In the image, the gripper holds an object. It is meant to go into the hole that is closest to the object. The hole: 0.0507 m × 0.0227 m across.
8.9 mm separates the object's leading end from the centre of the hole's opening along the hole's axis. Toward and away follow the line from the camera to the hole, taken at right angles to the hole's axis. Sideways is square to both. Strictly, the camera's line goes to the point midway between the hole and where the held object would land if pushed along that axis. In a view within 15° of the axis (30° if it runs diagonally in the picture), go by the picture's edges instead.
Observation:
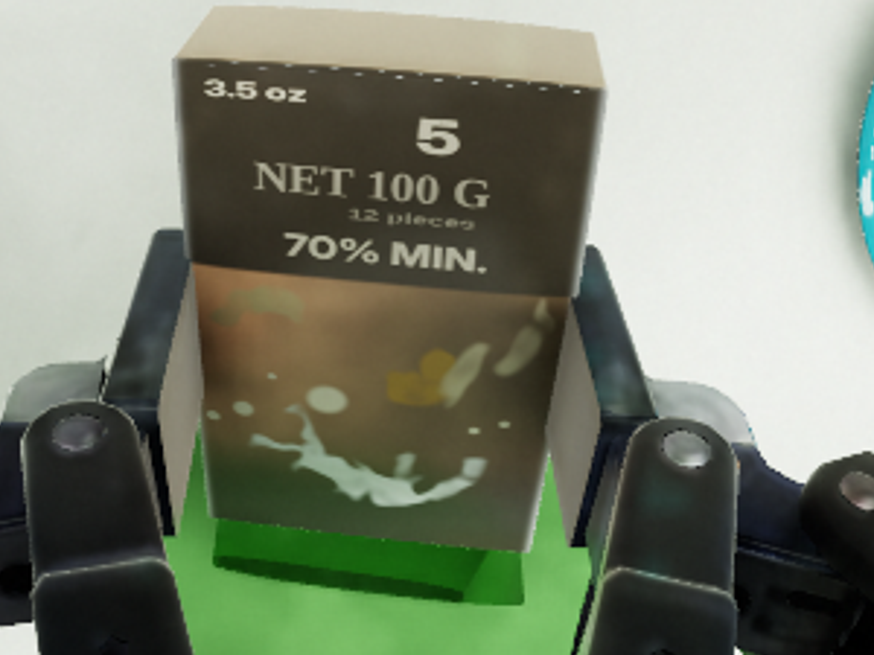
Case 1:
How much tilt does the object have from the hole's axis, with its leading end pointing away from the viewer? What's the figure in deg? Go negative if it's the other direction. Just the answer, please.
-5
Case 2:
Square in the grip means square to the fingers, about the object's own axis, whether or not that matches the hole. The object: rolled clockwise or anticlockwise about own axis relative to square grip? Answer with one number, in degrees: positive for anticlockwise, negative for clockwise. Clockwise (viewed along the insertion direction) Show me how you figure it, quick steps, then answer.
Across its leading end, its midline runs from [221, 474] to [530, 508]
Square in the fingers, that would run from [218, 487] to [529, 494]
So it's rolled about 7° clockwise
Answer: -7
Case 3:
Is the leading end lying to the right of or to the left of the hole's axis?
Left
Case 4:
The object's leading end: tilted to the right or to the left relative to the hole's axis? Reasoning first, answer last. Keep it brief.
Leading end at [374, 492]
50 mm back along its center line: [388, 214]
If it were straight, that would be at [468, 258]
The difference has a component of 92.6 px to the left
At about 7.95 px/mm, that's 92.6 / 7.95 = 11.6 mm
Its back end leans asin(11.6 / 50) = 13° that way, so its leading end points to the right
Answer: Right
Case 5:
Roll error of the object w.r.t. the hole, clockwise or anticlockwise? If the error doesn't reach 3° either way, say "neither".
Clockwise
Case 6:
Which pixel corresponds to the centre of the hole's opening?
[373, 533]
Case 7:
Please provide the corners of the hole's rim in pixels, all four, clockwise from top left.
[225, 455], [515, 497], [525, 611], [211, 571]
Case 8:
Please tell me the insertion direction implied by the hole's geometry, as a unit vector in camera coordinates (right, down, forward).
[-0.19, 0.70, 0.69]
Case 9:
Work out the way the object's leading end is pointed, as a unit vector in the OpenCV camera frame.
[0.00, 0.82, 0.58]
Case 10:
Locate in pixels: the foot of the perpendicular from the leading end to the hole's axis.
[386, 503]
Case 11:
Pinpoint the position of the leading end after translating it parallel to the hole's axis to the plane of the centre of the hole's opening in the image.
[362, 523]
